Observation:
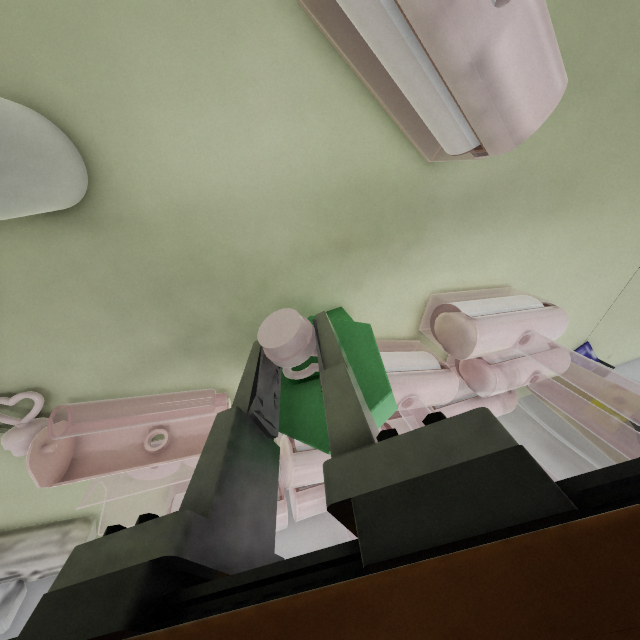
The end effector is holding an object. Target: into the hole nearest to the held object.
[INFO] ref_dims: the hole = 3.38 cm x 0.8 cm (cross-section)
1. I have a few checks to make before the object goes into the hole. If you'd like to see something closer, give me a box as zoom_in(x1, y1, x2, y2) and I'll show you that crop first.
zoom_in(260, 290, 370, 400)
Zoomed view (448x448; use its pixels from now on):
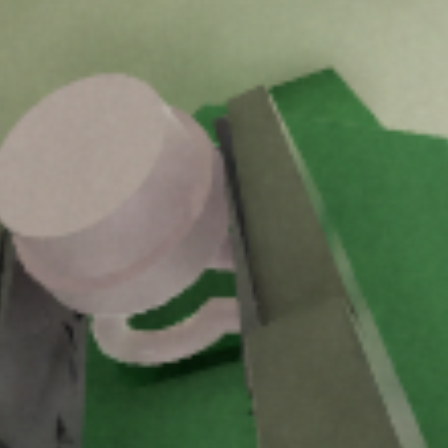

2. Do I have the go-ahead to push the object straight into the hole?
Not yet. Swing the object's tail end 2.0° right and 4.2° toward the bottom of the picture, pivoting on its leading end. Move the object 2 mm toward the top of the picture. Then push it straight in.

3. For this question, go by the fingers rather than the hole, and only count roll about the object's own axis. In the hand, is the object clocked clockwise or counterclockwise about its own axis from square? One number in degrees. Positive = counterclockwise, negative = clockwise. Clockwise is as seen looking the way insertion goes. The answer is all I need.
-6.0

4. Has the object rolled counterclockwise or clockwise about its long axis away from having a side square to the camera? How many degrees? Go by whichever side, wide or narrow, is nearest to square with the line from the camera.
30.1° clockwise

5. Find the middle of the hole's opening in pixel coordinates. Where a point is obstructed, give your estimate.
(234, 330)

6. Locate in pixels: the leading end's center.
(234, 334)

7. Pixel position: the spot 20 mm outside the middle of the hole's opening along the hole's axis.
(172, 262)

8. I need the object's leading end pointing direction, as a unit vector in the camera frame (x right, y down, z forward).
[0.37, 0.59, 0.71]

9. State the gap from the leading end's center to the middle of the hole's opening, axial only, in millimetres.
3

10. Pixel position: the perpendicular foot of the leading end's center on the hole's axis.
(227, 323)

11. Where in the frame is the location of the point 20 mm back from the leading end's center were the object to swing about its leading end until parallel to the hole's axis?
(170, 265)

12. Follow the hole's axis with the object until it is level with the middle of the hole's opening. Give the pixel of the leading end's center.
(242, 342)
